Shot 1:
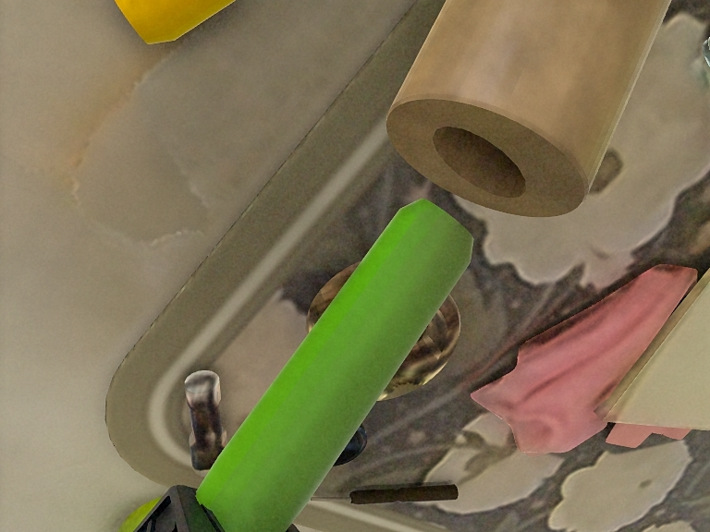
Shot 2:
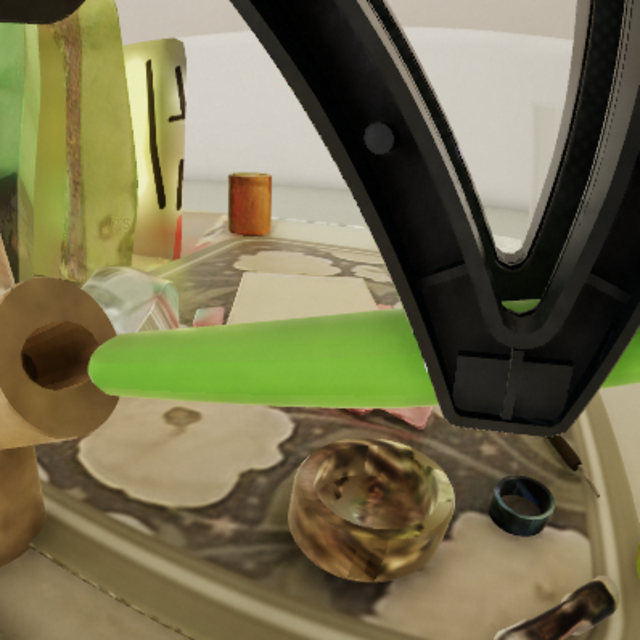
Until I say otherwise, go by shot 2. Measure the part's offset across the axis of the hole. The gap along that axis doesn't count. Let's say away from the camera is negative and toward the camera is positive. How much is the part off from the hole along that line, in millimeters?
-3.6 mm
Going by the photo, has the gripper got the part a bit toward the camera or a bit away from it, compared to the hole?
A bit away from the camera, 3.6 mm.
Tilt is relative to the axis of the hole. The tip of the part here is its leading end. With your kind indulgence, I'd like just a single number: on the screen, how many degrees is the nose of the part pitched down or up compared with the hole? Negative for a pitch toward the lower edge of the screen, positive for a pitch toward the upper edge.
+13.0°
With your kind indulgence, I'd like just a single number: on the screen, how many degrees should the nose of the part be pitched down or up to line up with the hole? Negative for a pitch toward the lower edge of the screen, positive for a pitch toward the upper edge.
-13.0°
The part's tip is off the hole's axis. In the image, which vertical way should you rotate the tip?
Down
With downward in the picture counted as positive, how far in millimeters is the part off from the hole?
+4.4 mm
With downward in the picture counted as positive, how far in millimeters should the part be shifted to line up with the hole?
-4.4 mm
